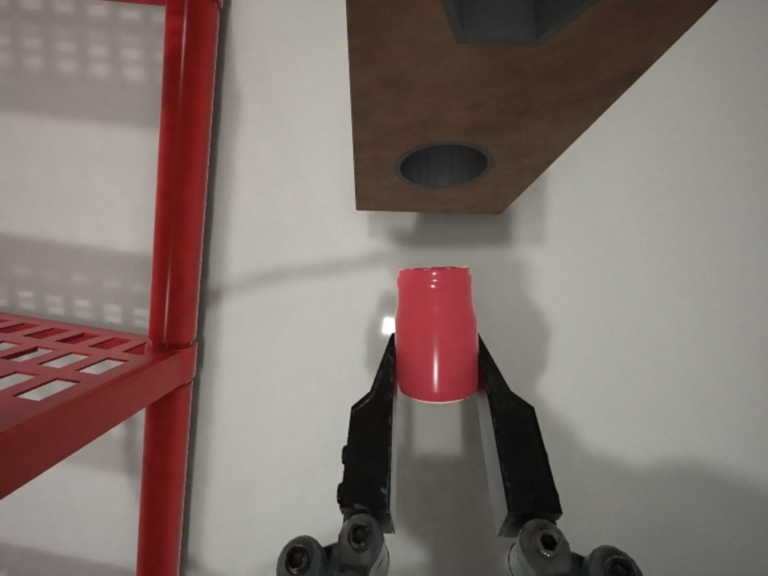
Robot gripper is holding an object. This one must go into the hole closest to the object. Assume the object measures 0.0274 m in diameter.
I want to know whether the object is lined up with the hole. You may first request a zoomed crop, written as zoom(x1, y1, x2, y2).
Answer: zoom(230, 10, 630, 410)
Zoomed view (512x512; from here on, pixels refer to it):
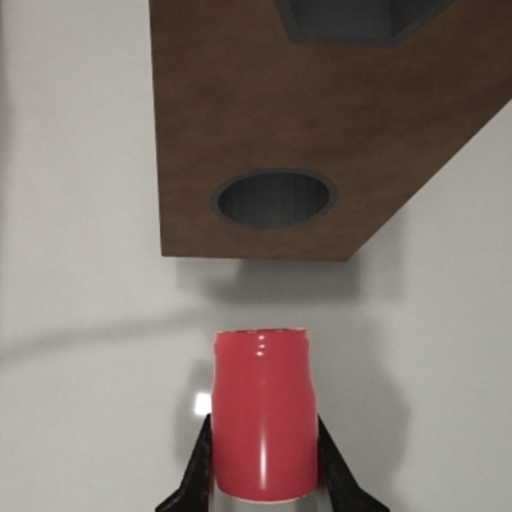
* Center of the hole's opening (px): [272, 202]
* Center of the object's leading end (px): [260, 330]
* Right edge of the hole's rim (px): [329, 198]
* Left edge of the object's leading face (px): [215, 332]
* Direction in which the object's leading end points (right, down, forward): [-0.05, -1.00, -0.08]
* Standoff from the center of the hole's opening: 33.7 mm
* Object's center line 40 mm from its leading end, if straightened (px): [262, 489]
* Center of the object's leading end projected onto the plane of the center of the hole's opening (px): [258, 208]
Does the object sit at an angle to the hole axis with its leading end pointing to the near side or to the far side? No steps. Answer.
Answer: Near side
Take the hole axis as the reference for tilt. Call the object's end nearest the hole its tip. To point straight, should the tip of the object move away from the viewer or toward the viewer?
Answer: away
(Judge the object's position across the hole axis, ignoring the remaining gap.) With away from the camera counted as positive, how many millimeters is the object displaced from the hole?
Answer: 3.3 mm
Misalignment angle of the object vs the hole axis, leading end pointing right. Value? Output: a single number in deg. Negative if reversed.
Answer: -1
